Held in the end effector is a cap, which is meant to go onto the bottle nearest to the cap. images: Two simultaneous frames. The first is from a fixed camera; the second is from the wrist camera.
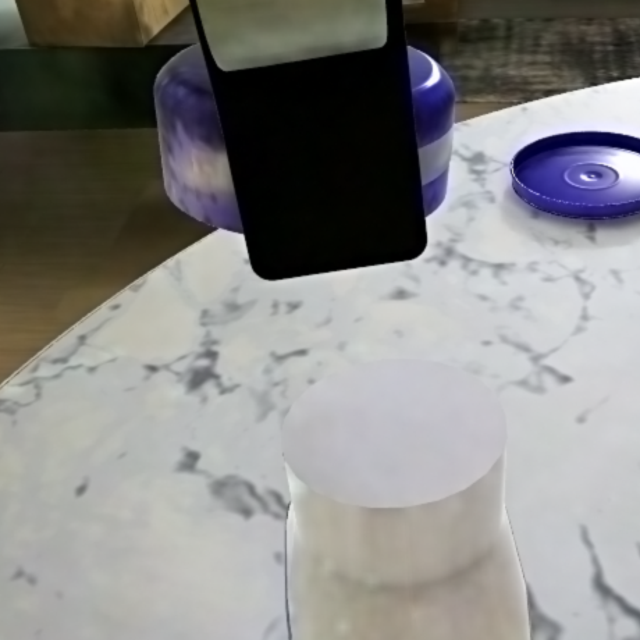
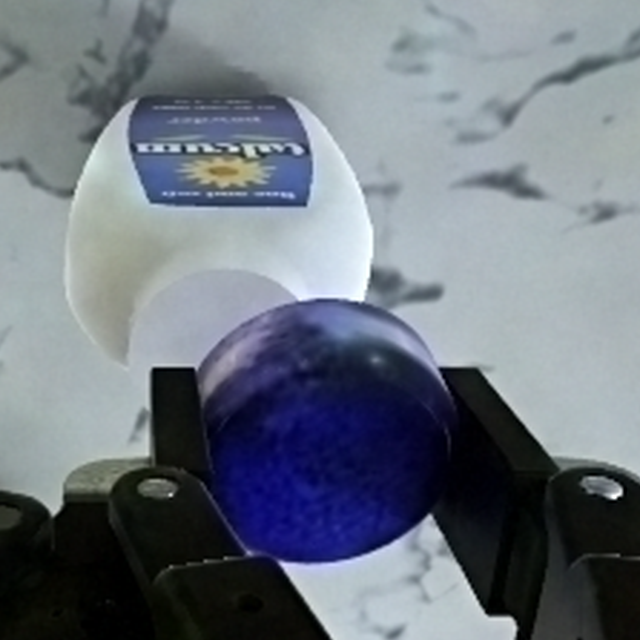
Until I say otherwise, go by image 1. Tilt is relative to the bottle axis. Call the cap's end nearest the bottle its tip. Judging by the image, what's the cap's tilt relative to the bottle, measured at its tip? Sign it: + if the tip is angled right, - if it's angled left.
-6°
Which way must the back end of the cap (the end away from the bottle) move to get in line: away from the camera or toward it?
Toward it
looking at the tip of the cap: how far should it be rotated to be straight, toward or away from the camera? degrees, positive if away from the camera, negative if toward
+4°
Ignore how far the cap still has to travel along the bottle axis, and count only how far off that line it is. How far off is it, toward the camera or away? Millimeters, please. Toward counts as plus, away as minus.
-13 mm
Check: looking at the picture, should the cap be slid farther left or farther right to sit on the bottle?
Farther right
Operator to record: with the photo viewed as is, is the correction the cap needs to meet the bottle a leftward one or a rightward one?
Rightward
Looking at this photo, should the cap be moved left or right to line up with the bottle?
It should be moved right.
